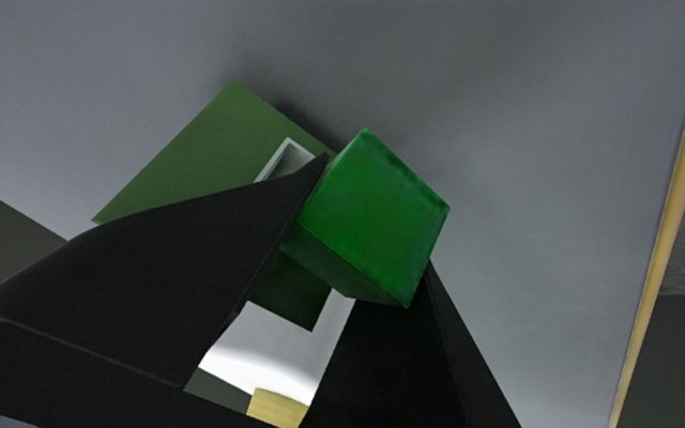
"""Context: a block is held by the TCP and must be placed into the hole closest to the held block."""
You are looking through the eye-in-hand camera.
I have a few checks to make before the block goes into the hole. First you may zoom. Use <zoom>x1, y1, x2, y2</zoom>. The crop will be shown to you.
<zoom>160, 90, 460, 390</zoom>
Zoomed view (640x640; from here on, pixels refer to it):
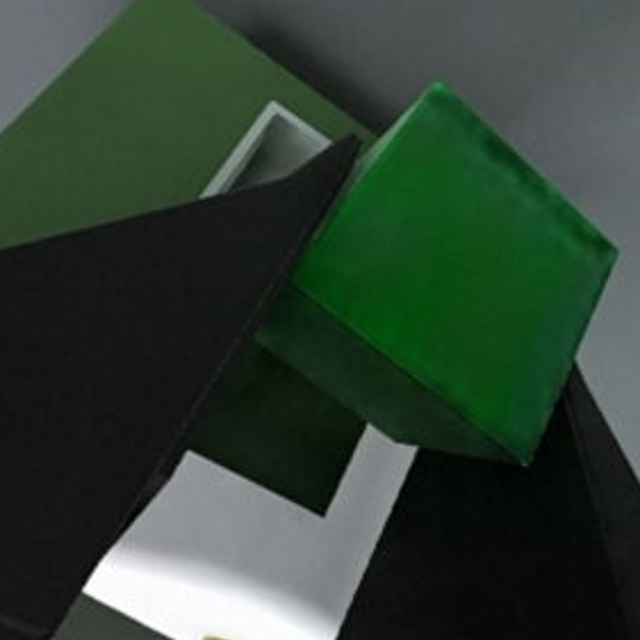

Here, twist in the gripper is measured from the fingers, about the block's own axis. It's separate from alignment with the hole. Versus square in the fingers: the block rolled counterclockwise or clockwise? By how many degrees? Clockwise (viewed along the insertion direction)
Clockwise, 6°

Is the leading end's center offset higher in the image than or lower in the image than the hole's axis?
Lower

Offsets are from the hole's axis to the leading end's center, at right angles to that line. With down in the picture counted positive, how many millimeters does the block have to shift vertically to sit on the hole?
-14.6 mm

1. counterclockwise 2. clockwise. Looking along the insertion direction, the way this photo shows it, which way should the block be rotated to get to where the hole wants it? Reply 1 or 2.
1

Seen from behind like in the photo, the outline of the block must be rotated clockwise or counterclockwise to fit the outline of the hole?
counterclockwise

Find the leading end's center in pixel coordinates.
[368, 305]

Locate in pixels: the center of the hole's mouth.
[312, 235]

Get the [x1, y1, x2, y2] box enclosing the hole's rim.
[170, 111, 425, 365]

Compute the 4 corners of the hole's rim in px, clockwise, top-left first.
[275, 111], [425, 217], [352, 365], [170, 256]

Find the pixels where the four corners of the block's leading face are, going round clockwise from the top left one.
[343, 176], [479, 293], [396, 444], [229, 321]

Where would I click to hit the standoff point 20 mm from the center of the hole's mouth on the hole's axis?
[346, 201]

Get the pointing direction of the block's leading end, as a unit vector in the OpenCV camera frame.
[-0.43, 0.21, 0.88]

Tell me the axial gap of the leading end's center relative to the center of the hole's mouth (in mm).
4.2 mm

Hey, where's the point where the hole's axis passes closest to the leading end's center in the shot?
[319, 229]

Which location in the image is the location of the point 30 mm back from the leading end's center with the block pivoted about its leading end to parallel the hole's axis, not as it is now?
[445, 271]

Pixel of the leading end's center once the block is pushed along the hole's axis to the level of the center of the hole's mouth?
[361, 309]
